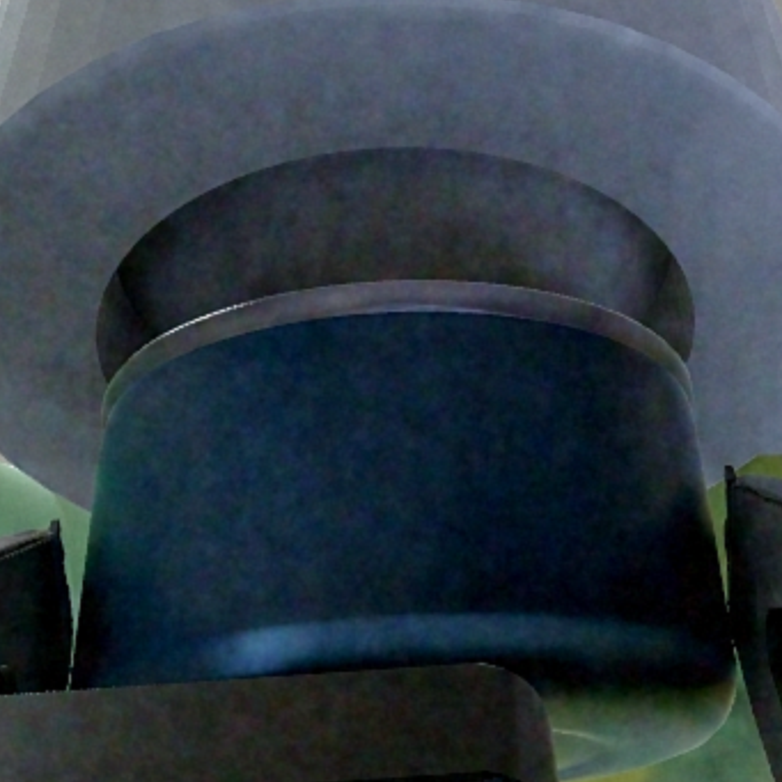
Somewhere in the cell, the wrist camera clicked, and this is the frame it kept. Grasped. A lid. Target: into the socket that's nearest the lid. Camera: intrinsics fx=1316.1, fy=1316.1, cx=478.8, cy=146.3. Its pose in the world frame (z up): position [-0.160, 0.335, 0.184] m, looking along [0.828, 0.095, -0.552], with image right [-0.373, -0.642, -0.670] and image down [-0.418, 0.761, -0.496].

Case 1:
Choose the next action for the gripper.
Swing the lid's rear end 12° nearer to the camera, pivoting on its leading end. Then push it straight in.

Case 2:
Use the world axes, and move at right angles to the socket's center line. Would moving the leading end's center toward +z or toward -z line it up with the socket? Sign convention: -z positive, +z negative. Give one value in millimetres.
0.5

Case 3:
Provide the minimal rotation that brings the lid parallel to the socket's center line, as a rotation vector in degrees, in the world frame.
[4, 8, 8]

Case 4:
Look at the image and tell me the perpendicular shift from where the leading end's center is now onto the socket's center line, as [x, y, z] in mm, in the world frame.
[0.2, 0.4, -0.5]

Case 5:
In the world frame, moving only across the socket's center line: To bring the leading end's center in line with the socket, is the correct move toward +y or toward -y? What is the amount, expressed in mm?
+y, 0.4 mm

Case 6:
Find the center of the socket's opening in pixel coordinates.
[400, 356]

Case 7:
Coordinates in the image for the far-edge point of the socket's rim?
[403, 508]

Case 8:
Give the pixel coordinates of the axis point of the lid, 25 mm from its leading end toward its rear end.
[406, 619]

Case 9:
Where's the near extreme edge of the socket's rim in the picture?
[395, 147]

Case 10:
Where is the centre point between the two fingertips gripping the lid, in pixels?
[397, 557]

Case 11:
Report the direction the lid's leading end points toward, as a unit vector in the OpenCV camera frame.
[-0.05, -0.84, 0.55]

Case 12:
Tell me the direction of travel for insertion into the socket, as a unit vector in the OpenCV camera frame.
[-0.06, -0.71, 0.71]

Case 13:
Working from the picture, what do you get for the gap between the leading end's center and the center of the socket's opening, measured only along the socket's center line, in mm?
8.5 mm

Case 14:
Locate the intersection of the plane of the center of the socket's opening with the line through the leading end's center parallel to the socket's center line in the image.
[400, 353]
